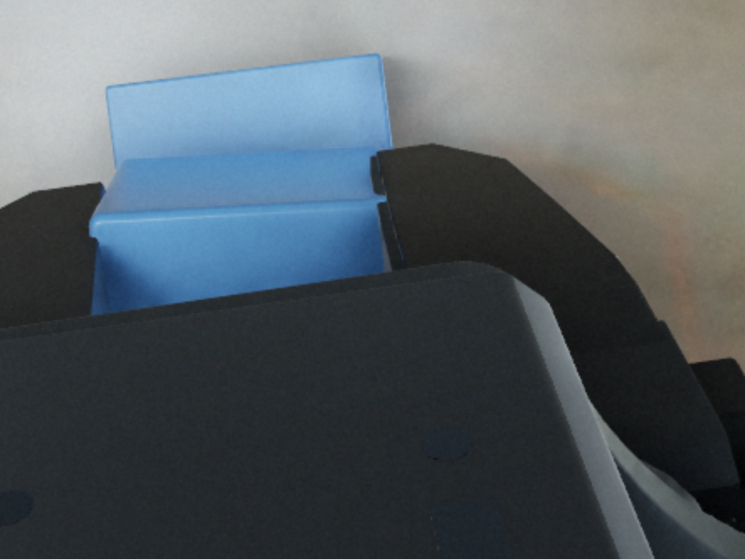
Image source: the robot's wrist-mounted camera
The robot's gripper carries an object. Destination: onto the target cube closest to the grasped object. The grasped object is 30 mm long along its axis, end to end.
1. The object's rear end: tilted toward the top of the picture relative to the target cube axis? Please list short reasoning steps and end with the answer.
Leading end at [259, 288]
10 mm back along its center line: [260, 313]
If it were straight, that would be at [250, 304]
The difference has a component of 9.6 px toward the bottom of the picture
At about 10.39 px/mm, that's 9.6 / 10.39 = 0.9 mm
Its rear end leans asin(0.9 / 10) = 5° that way, so its leading end points toward the top of the picture
Answer: No

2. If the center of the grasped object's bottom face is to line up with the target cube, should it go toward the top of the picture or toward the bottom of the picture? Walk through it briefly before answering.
Leading end at [259, 288], target cube at [259, 211]
Gap along the axis ≈ 3.0 mm
Pushed straight on, it lands at [261, 284]
Its miss has a component of 72.7 px toward the bottom of the picture
Scale that way ≈ 9.56 px/mm
Offset = 72.7 / 9.56 = 7.6 mm
Answer: Up

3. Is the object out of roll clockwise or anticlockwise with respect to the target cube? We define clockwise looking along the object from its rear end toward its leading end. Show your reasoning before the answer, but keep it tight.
Across its leading end, its midline runs from [126, 296] to [390, 281]
Matched to the target cube, that would run from [127, 306] to [389, 271]
So it's rolled about 4° clockwise
Answer: Clockwise
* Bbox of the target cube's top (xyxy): [102, 51, 415, 369]
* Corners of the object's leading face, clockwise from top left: [117, 158], [385, 144], [395, 414], [135, 429]
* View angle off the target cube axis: 7 deg
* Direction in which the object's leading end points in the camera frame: [-0.06, -0.15, 0.99]
